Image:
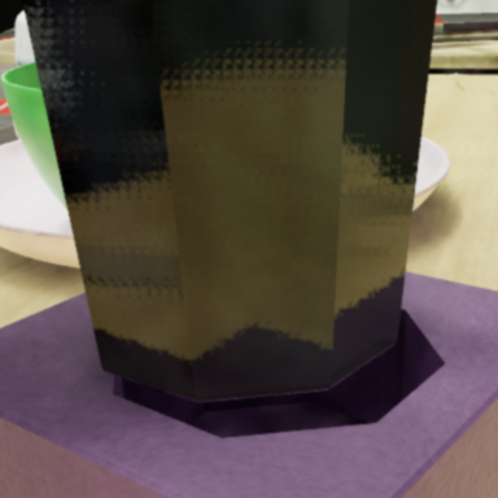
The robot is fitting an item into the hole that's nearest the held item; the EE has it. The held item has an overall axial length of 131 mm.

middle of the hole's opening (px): (272,348)
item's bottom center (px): (245,339)
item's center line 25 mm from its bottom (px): (238,202)
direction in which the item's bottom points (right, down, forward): [0.05, 0.94, 0.33]
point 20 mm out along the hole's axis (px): (269,243)
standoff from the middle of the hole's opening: 0.0021 m
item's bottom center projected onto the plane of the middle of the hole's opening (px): (246,349)
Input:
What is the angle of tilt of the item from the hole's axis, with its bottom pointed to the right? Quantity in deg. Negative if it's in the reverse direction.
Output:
0.6
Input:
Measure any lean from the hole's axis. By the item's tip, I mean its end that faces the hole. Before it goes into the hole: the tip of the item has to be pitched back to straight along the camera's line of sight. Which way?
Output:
Away from the lens
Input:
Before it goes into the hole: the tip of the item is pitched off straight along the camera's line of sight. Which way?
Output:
Toward the lens
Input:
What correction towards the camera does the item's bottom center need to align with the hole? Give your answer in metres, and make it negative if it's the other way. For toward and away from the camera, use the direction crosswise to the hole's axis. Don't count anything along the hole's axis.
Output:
-0.0003
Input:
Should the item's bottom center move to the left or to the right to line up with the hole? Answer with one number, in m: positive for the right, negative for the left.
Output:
0.0048
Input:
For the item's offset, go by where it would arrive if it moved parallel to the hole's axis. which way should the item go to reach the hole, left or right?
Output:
right
